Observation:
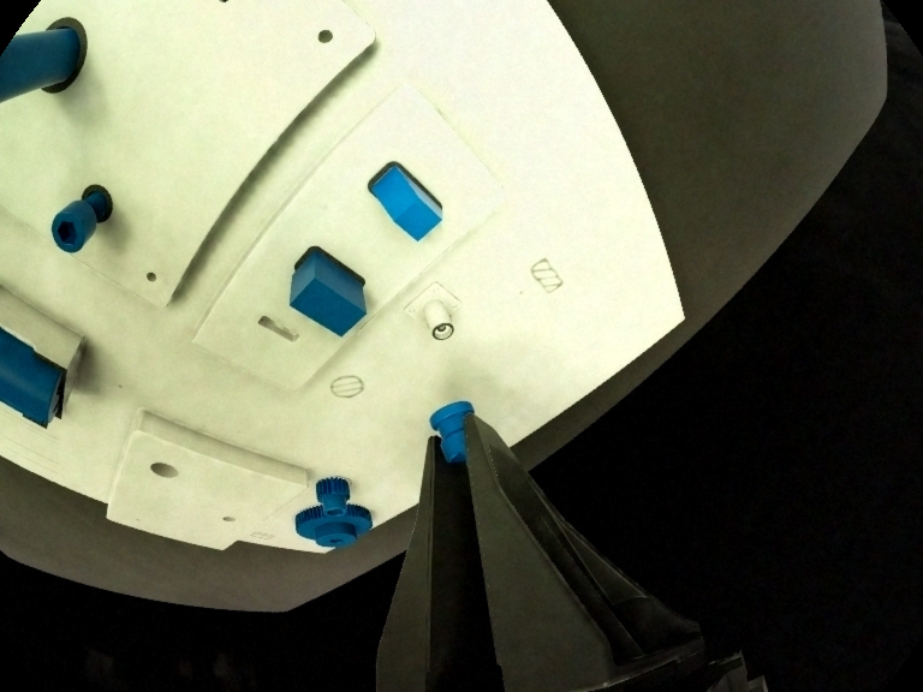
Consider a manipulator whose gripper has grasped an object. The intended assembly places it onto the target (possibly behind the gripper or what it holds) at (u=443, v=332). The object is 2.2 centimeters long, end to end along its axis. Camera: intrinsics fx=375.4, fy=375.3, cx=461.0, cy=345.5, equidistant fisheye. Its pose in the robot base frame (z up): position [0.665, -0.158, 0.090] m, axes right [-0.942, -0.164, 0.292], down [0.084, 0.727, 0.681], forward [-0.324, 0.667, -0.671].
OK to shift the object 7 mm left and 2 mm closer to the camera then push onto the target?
No. That move goes the wrong way. Tilt the object's back end 3° left and 15° closer to the camera, pivoting on its leading end. Shift the object 7 mm right and 2 mm closer to the camera. Then slide it straight on.
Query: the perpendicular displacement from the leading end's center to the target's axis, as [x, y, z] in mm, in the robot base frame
[-6.1, -4.3, 0.0]
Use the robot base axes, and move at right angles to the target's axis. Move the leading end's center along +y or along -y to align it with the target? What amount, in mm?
4 mm -y
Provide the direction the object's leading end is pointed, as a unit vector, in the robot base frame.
[0.14, -0.22, -0.97]
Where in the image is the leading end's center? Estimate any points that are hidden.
(450, 411)
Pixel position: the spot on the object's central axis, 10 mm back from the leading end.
(461, 439)
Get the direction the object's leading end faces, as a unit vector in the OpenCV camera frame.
[-0.37, -0.81, 0.45]
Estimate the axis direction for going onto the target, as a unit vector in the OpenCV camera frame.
[-0.29, -0.68, 0.67]
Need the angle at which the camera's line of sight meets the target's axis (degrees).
45
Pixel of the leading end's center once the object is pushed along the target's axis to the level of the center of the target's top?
(426, 342)
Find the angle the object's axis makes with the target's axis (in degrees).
15
